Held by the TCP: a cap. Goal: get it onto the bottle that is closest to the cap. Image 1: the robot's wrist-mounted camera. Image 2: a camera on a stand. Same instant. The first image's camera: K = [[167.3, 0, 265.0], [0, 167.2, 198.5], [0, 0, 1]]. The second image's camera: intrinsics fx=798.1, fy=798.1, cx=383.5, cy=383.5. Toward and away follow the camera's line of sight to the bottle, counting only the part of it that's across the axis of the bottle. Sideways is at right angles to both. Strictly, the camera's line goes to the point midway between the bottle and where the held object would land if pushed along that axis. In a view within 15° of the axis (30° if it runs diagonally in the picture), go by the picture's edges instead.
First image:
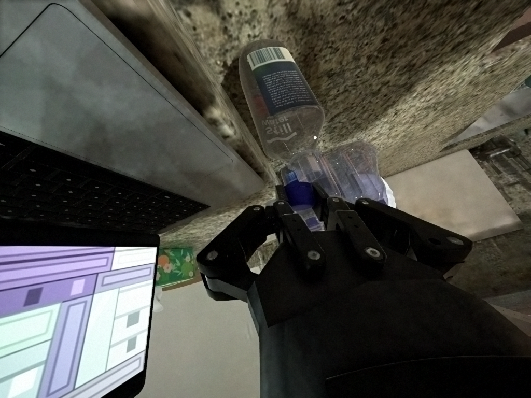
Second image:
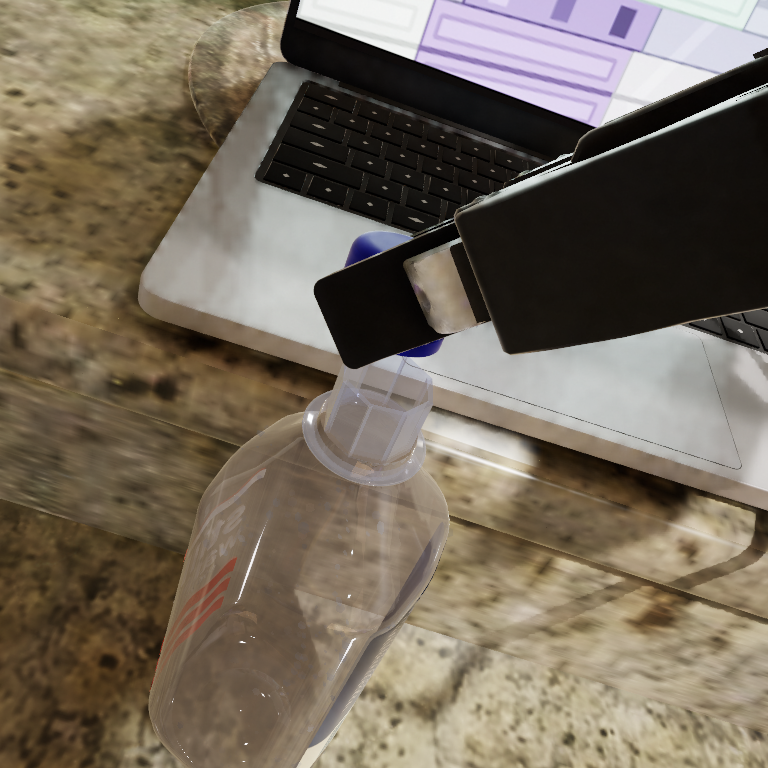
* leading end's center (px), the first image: (296, 187)
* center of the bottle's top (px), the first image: (310, 177)
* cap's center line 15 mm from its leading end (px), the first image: (298, 202)
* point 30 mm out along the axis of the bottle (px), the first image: (323, 205)
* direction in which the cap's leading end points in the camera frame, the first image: [-0.06, -0.95, 0.32]
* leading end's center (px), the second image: (385, 326)
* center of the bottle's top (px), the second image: (389, 380)
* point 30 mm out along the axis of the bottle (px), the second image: (432, 280)
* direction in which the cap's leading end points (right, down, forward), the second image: [-0.33, 0.83, 0.45]
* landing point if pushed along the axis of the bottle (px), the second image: (381, 336)
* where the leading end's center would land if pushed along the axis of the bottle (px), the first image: (295, 185)

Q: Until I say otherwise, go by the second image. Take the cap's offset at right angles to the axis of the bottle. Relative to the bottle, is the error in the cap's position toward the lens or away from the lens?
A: Away from the lens

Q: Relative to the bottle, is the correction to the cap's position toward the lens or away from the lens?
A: Toward the lens

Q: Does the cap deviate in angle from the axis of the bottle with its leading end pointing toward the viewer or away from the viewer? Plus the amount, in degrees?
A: toward, 13°

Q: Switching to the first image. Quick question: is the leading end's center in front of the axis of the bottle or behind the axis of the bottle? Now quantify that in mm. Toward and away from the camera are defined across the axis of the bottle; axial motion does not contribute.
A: behind, 3.5 mm
